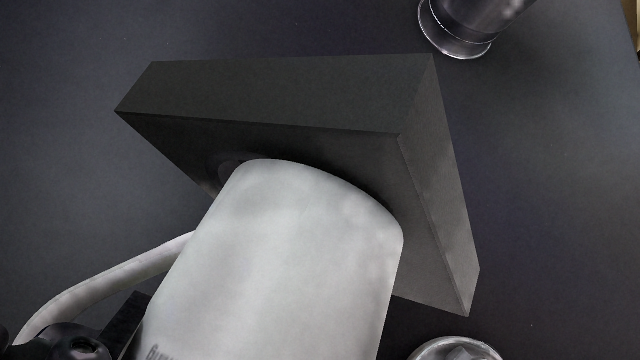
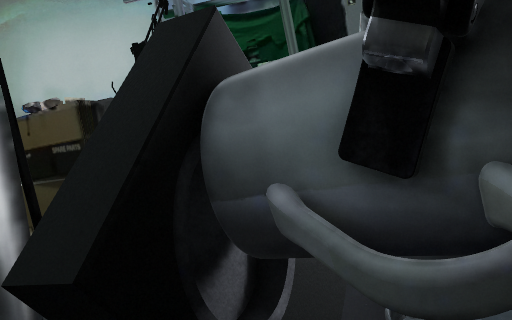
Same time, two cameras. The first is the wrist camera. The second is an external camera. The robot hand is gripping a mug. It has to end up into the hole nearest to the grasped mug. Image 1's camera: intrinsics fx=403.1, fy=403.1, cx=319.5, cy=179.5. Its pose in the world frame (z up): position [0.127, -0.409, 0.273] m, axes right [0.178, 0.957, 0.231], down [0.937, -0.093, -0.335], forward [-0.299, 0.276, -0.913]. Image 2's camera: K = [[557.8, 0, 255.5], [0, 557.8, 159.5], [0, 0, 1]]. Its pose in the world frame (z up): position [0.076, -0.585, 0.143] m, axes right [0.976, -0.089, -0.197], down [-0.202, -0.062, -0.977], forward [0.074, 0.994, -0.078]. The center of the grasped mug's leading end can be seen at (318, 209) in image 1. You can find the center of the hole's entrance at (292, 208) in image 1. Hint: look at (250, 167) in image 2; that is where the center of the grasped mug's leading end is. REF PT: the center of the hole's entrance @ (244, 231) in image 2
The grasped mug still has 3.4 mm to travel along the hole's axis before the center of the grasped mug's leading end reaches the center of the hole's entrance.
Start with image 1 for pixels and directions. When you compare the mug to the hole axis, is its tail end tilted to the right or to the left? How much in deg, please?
right, 1°
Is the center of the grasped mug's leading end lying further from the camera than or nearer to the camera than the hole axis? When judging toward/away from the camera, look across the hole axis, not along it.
nearer
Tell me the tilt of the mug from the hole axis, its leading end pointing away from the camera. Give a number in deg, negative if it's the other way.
1
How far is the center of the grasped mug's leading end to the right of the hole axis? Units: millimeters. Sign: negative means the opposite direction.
10
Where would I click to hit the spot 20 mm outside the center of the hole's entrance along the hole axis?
(273, 248)
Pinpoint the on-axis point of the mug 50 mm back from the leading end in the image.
(265, 335)
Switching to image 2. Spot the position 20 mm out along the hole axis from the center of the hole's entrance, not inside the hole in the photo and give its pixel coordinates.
(290, 228)
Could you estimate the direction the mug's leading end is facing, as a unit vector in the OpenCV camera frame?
[-0.87, 0.15, 0.47]
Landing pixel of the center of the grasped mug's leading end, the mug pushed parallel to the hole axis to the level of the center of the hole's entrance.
(243, 168)
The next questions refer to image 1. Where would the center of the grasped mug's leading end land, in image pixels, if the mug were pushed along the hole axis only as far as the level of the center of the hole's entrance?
(321, 202)
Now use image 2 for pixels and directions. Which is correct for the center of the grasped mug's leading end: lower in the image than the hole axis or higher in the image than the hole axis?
higher
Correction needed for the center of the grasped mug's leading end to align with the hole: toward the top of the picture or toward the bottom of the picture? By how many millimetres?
down, 25 mm
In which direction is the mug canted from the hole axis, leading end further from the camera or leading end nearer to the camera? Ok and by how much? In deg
nearer, 1°
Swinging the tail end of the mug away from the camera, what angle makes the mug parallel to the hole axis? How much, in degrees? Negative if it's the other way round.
-1
